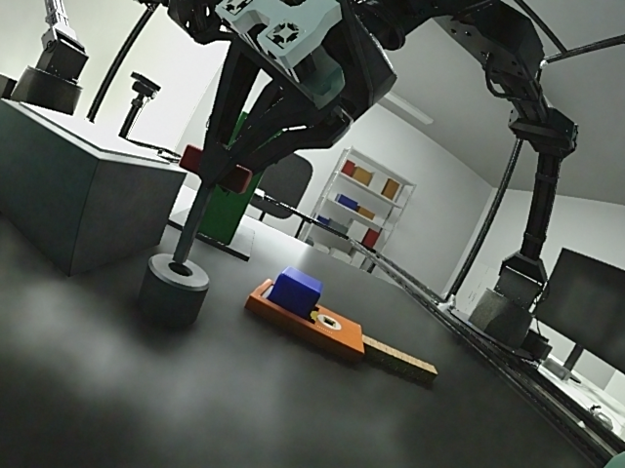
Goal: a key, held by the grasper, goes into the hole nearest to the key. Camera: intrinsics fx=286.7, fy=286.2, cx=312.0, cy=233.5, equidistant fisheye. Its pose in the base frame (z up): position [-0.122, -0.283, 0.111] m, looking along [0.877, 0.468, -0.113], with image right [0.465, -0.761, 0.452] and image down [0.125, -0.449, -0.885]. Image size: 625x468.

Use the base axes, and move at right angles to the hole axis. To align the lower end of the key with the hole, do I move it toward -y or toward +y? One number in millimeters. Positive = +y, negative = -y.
-7.5
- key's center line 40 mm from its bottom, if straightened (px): (200, 207)
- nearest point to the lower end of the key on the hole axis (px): (181, 266)
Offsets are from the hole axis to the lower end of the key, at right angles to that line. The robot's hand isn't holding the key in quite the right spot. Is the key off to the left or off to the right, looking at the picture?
It's off to the left.
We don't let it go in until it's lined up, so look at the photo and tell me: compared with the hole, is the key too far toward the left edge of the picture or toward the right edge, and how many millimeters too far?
Toward the left edge, 3.1 mm
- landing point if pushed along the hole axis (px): (177, 263)
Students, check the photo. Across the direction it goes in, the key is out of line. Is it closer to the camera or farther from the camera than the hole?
Farther
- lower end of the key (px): (178, 261)
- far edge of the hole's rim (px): (182, 264)
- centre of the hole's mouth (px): (180, 269)
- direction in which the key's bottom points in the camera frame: [-0.43, 0.89, 0.12]
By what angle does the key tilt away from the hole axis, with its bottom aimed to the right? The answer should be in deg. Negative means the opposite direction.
1
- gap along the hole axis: 1.7 mm
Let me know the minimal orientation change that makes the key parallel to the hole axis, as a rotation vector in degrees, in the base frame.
[1, 1, 0]
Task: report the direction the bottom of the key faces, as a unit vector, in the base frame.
[0.02, -0.02, -1.00]
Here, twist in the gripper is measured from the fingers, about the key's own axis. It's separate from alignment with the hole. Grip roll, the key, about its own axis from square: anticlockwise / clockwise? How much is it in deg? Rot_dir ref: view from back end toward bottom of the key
Unclear from this view: somewhere between 7 deg clockwise and 33 deg anticlockwise. A closer look or another angle would help.
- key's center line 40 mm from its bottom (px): (199, 206)
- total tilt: 1 deg
